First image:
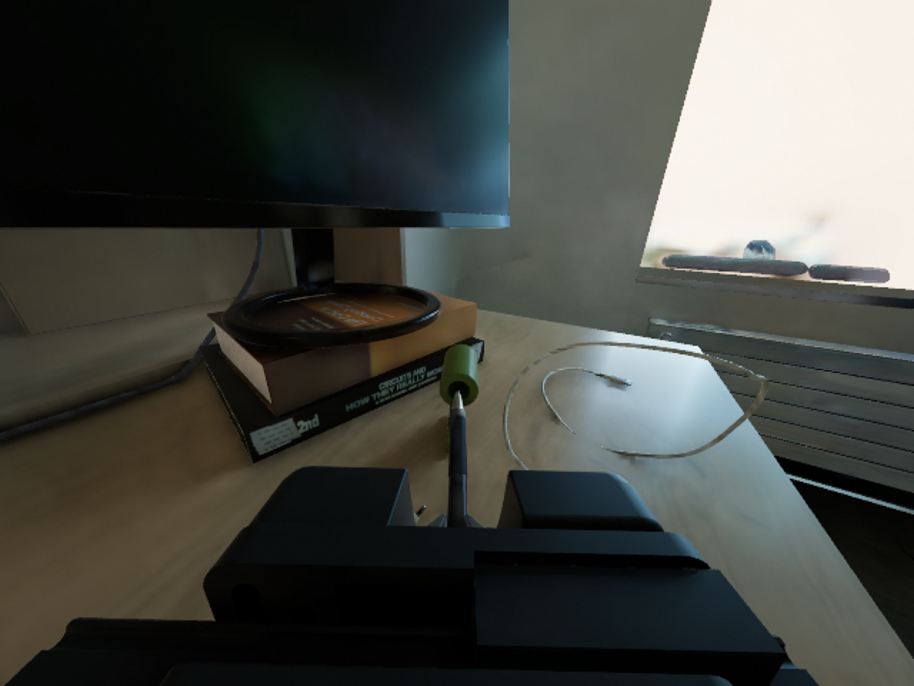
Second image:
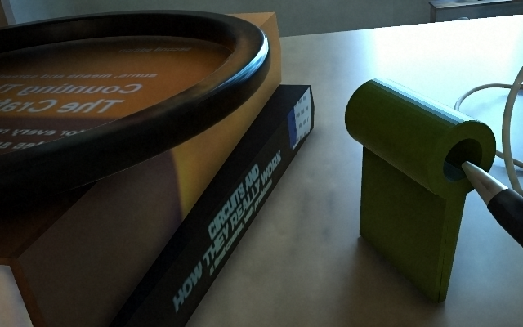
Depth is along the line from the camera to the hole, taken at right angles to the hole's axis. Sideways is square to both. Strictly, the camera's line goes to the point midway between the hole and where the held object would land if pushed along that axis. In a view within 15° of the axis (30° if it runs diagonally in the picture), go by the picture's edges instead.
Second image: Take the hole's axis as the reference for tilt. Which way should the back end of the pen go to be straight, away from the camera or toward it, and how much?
Toward the camera, 14 degrees.
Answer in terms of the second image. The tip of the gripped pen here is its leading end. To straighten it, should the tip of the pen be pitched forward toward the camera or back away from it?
The tip should be pitched back away from the camera.
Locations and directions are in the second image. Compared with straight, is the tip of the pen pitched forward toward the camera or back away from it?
The tip is pitched forward toward the camera.
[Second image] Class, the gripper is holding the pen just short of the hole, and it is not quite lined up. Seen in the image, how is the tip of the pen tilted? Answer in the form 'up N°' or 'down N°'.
up 15°
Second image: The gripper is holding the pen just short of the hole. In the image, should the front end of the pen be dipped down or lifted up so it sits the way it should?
down
